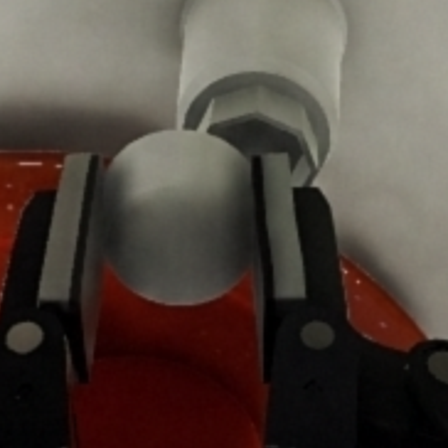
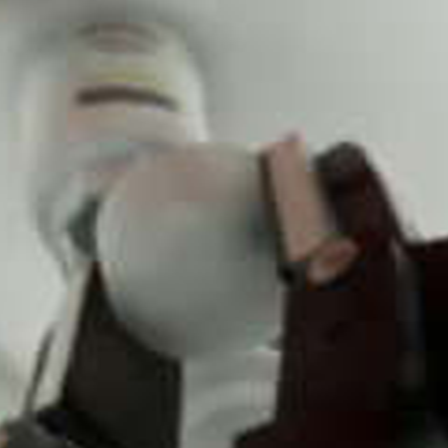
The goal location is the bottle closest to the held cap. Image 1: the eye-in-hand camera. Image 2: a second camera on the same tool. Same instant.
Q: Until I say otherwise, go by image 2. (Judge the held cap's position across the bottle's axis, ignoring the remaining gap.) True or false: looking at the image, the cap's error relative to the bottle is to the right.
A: True
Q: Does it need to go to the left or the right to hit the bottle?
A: left
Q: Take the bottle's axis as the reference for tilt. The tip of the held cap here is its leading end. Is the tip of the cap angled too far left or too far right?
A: Too far right
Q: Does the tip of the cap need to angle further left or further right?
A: Further left
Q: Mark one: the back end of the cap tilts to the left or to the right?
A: left
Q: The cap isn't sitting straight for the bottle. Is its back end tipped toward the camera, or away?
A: Away
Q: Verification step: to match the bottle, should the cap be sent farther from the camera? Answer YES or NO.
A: YES
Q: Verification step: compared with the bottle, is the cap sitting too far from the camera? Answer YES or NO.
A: NO
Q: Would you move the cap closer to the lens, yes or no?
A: No
